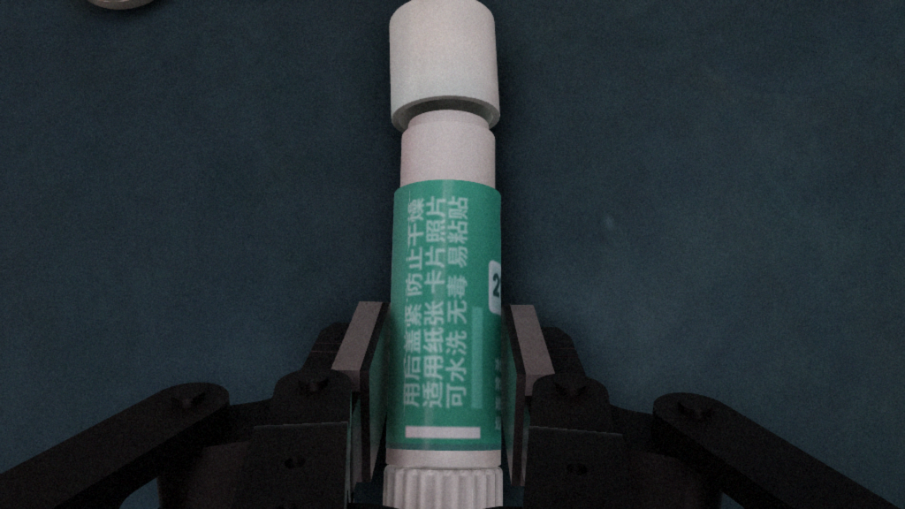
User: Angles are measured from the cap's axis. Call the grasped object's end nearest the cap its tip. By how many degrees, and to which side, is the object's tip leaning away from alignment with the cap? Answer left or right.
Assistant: 3.0 degrees, right
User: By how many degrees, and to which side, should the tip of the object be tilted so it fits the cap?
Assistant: 3.0° to the left
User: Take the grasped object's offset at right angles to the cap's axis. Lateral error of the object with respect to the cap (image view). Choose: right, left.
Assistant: Right
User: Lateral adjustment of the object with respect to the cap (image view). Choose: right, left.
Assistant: Left
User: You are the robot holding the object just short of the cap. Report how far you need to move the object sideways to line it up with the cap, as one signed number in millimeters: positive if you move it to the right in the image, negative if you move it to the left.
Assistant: -0.6 mm
